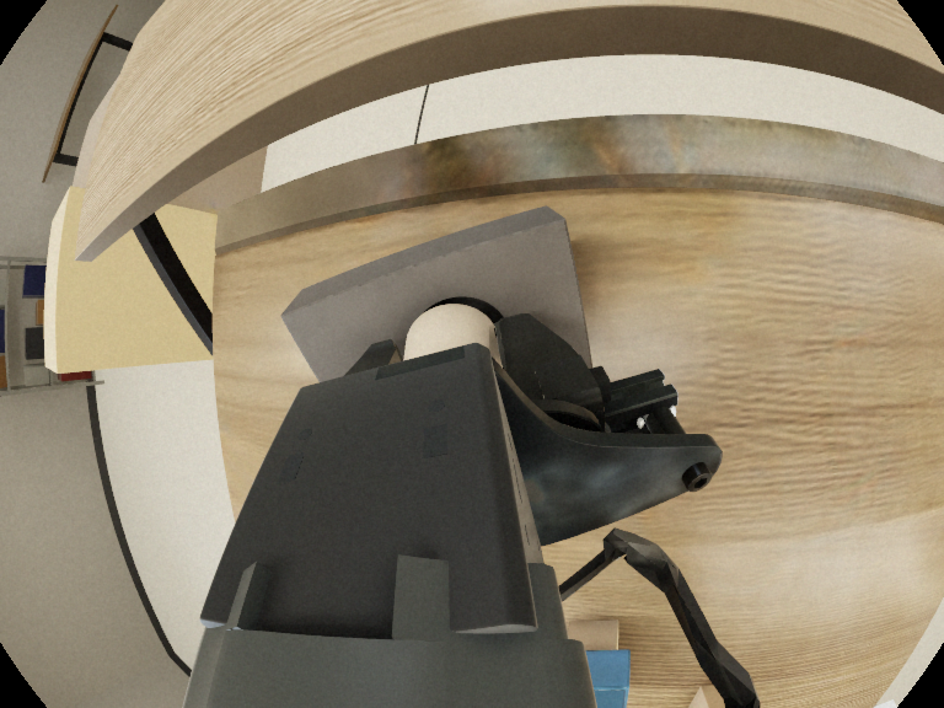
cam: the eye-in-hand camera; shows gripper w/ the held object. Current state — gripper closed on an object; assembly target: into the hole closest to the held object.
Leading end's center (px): [452, 344]
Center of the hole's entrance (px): [460, 341]
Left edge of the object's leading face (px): [406, 347]
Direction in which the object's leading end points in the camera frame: [-0.07, -0.53, 0.84]
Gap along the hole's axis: 1.9 mm
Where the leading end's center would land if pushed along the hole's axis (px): [452, 341]

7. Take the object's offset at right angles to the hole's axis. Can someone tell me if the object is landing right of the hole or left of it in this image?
It's landing left of it.

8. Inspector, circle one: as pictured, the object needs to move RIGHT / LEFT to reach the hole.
Right
